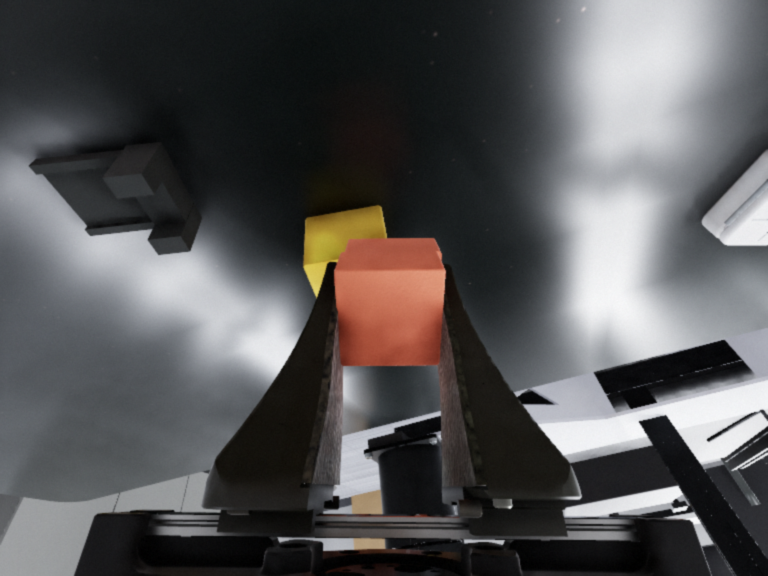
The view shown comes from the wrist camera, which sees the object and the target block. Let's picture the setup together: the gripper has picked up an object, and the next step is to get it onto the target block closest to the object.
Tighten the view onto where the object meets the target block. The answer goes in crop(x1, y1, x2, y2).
crop(270, 190, 540, 460)
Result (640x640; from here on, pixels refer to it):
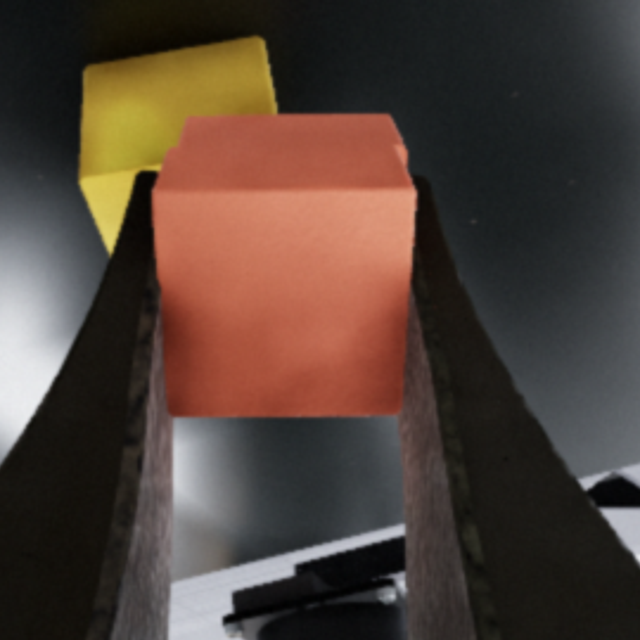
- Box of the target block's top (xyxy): [75, 141, 303, 298]
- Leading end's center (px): x=288, y=213
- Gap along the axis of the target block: 9.1 mm
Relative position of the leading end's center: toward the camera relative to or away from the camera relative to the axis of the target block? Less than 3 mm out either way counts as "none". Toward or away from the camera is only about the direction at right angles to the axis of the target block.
Toward
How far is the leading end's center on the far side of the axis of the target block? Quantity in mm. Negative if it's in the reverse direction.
-10.4
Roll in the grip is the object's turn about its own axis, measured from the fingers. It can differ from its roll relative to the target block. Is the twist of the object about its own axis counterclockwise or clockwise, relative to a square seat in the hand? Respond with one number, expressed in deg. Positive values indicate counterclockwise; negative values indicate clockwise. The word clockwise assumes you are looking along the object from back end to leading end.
+1
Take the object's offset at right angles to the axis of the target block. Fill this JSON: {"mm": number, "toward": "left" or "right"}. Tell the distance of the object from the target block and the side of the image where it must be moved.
{"mm": 15.9, "toward": "left"}
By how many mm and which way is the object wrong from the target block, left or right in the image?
15.9 mm right
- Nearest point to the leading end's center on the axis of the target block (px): x=201, y=264
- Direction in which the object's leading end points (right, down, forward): [0.00, -0.41, 0.91]
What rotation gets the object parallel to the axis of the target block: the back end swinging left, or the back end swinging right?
Right
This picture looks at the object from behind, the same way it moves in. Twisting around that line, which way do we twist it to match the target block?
Counterclockwise.
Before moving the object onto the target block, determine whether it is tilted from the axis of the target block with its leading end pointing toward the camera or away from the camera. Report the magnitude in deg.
Away, 25°
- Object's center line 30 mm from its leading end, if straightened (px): x=315, y=365
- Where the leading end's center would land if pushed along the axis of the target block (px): x=281, y=175
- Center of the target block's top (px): x=198, y=226
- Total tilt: 25°
